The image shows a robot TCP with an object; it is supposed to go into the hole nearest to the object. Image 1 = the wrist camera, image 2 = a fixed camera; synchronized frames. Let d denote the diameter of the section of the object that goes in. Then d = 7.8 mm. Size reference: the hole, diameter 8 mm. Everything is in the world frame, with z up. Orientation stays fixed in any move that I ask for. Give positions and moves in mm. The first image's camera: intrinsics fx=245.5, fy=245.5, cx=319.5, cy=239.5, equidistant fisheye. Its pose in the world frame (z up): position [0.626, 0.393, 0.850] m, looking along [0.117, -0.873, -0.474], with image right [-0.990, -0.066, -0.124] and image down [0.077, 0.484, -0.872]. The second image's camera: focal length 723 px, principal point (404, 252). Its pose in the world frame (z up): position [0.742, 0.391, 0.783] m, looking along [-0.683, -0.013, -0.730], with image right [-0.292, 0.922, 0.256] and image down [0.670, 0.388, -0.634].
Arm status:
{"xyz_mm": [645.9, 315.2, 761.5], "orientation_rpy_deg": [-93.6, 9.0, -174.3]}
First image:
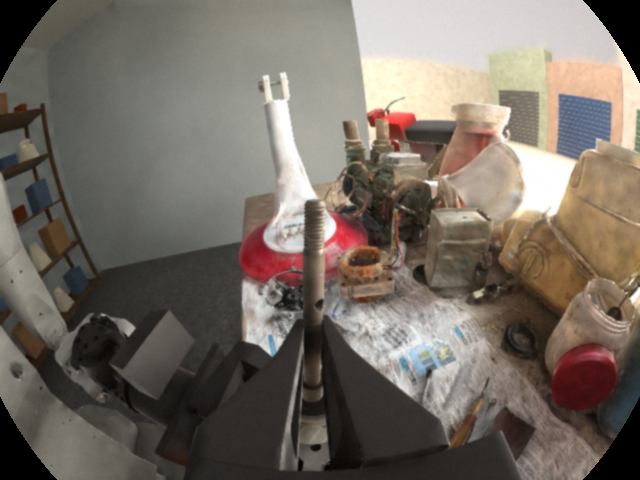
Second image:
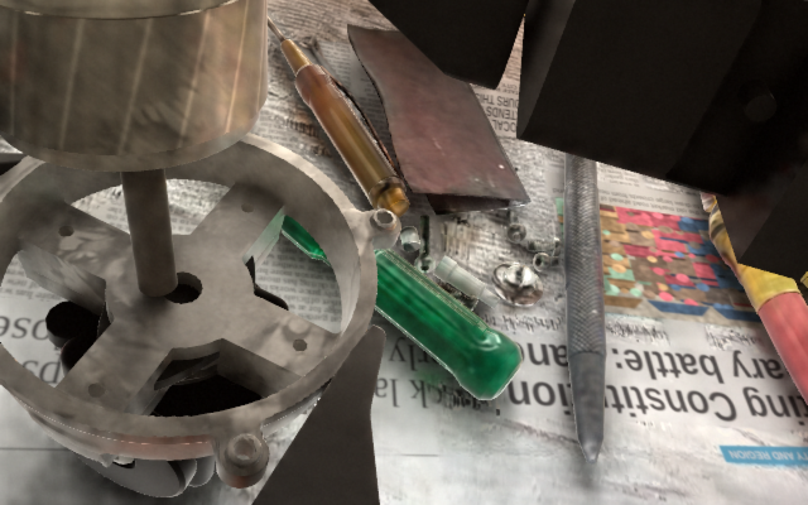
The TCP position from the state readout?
[645.9, 315.2, 761.5]

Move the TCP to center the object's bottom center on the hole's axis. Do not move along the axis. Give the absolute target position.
[643.0, 319.0, 761.5]
